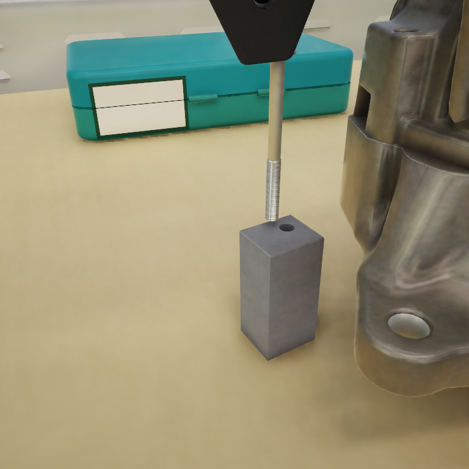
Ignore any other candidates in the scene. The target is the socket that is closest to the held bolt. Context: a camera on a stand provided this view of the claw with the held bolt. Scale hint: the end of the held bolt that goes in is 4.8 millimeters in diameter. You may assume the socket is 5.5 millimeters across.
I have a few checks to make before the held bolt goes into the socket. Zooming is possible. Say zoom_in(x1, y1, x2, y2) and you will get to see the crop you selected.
zoom_in(190, 110, 330, 250)
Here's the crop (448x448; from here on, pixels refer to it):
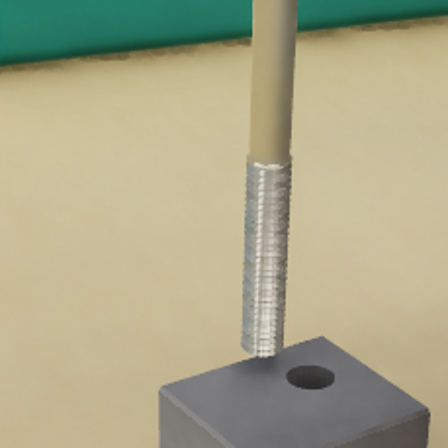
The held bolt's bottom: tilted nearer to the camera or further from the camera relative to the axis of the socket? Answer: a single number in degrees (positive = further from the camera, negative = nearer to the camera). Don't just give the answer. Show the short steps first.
If it were straight, the held bolt would be seen about 61° from end-on
It's seen about 55° from end-on
Its back end leans 61 - 55 = 6° nearer to the camera, so its bottom points further from the camera
Answer: 6
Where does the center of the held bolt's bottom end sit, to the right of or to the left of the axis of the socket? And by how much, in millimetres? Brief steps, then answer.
Bottom at (262, 349), socket at (310, 377)
Gap along the axis ≈ 2.2 mm
Pushed straight in, it lands at (261, 366)
Its miss has a component of 49.4 px to the left
Scale that way ≈ 8.91 px/mm
Offset = 49.4 / 8.91 = 5.5 mm
Answer: 5.5 mm left
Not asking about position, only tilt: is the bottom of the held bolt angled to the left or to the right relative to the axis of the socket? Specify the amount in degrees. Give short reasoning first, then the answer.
Bottom at (262, 349)
30 mm back along its center line: (271, 105)
If it were straight, that would be at (268, 93)
The difference has a component of 3.4 px to the right
At about 9.86 px/mm, that's 3.4 / 9.86 = 0.3 mm
Its back end leans asin(0.3 / 30) = 1° that way, so its bottom points to the left
Answer: 1 degree left
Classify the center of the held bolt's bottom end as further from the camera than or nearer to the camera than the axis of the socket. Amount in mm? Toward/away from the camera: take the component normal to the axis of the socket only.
2.0 mm further
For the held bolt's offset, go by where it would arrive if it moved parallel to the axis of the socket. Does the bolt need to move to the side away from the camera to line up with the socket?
No
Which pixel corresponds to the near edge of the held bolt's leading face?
(261, 361)
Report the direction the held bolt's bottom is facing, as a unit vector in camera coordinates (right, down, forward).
[0.02, 0.80, 0.60]
